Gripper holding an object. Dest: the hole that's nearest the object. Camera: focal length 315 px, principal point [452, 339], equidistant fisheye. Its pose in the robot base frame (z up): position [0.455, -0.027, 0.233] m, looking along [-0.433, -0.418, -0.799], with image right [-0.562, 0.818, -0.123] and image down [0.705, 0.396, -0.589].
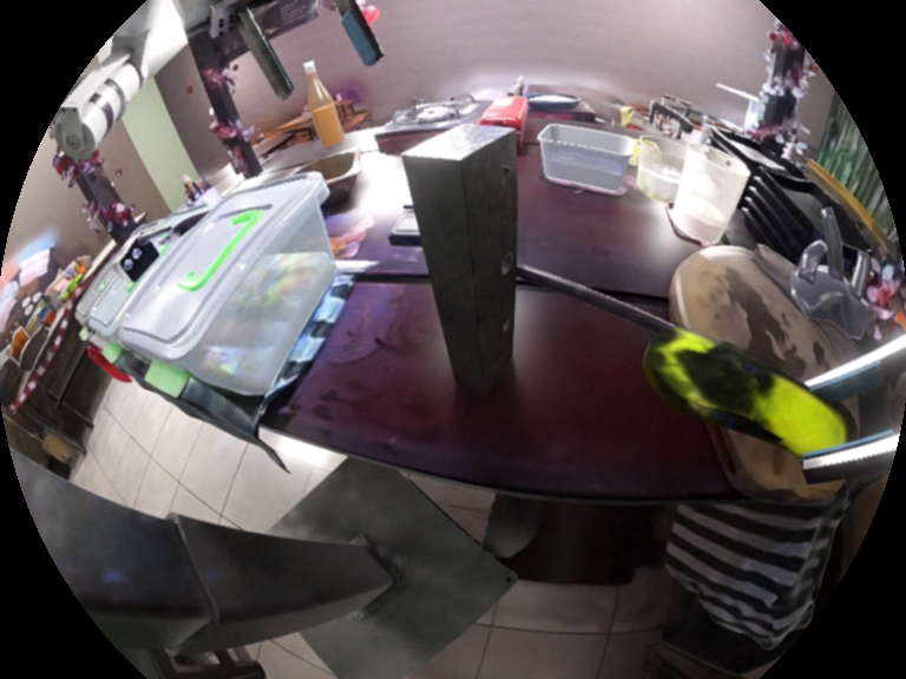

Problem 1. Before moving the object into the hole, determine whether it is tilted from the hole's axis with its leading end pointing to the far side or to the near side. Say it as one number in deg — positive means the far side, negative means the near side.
2
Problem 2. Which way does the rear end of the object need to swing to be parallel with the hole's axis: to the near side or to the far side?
far side
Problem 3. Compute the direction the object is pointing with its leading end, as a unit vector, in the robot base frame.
[-0.02, -1.00, -0.04]
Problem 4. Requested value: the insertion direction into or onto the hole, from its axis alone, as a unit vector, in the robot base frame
[0.00, -1.00, 0.00]
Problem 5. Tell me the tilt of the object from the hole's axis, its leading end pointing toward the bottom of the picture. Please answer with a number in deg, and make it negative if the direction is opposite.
1
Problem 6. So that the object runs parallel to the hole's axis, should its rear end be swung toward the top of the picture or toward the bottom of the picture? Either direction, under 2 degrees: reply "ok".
ok
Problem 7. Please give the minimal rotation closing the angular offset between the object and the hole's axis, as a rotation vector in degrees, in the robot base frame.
[-3, 0, 1]
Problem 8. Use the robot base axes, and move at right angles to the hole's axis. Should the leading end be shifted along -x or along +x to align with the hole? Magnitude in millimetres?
0 mm
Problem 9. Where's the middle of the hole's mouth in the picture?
[507, 263]
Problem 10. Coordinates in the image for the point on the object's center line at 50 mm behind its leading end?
[599, 299]
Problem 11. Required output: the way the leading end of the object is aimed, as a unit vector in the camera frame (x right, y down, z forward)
[-0.80, -0.38, 0.46]
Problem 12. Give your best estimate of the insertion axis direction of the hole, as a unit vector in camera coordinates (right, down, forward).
[-0.82, -0.40, 0.42]
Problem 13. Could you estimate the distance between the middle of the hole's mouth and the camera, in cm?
18.5 cm
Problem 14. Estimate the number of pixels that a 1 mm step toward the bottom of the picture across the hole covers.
1.7
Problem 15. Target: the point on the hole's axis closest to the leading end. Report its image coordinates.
[517, 267]
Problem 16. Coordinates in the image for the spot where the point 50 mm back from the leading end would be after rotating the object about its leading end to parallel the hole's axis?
[599, 301]
